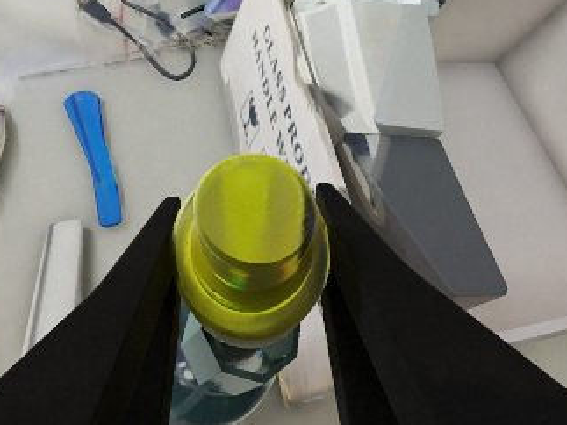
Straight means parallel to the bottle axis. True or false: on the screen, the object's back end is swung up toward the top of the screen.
False
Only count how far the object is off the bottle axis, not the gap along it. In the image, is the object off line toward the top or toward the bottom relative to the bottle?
Toward the top
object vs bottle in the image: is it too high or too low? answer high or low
high
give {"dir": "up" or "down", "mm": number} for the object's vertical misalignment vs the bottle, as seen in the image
{"dir": "up", "mm": 7.3}
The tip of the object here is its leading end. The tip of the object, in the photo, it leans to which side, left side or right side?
right
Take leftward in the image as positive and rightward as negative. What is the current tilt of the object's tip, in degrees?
-15.2°
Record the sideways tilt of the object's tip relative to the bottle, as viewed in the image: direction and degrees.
Right, 15.2°
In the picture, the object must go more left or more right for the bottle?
More right
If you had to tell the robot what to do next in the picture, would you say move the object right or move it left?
I'd say move it right.
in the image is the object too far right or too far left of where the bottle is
too far left
